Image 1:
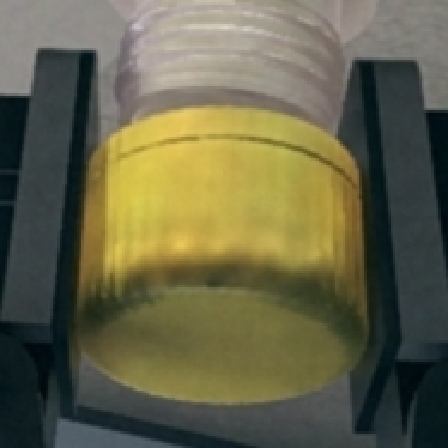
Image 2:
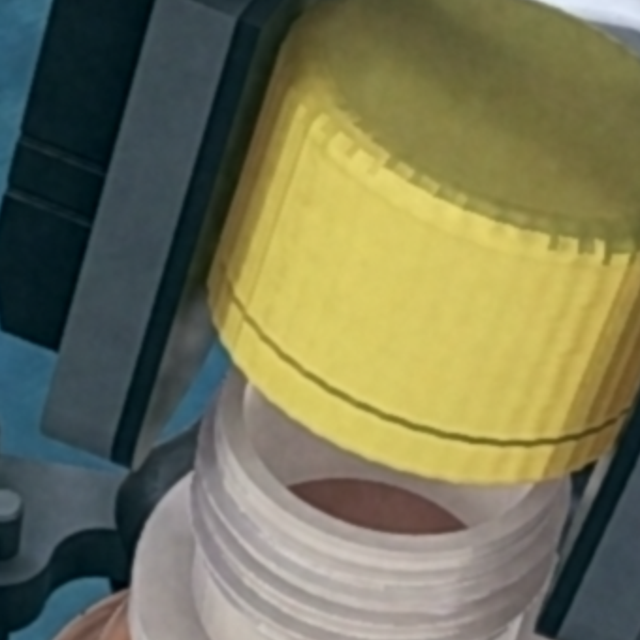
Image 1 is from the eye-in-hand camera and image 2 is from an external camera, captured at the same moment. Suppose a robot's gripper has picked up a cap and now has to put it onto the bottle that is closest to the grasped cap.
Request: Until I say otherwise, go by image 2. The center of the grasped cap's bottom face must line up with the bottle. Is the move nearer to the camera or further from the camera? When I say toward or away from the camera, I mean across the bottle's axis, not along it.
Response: nearer
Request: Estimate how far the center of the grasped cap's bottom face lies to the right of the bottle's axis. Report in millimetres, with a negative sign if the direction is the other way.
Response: +0.6
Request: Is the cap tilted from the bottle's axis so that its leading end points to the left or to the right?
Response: left
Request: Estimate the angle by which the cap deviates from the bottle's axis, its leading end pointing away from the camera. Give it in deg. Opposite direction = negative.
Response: -8
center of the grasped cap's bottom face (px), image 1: [220, 179]
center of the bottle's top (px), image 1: [223, 134]
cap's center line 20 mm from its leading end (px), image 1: [219, 342]
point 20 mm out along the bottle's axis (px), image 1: [204, 298]
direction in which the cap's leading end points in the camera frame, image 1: [0.07, -0.83, 0.55]
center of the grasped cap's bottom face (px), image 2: [422, 343]
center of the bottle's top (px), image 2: [397, 421]
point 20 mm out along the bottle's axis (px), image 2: [443, 215]
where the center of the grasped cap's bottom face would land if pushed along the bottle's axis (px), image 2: [408, 406]
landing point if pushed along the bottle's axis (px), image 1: [226, 128]
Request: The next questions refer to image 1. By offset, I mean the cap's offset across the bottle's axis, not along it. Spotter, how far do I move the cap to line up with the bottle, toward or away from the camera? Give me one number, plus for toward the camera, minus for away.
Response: -1.8 mm
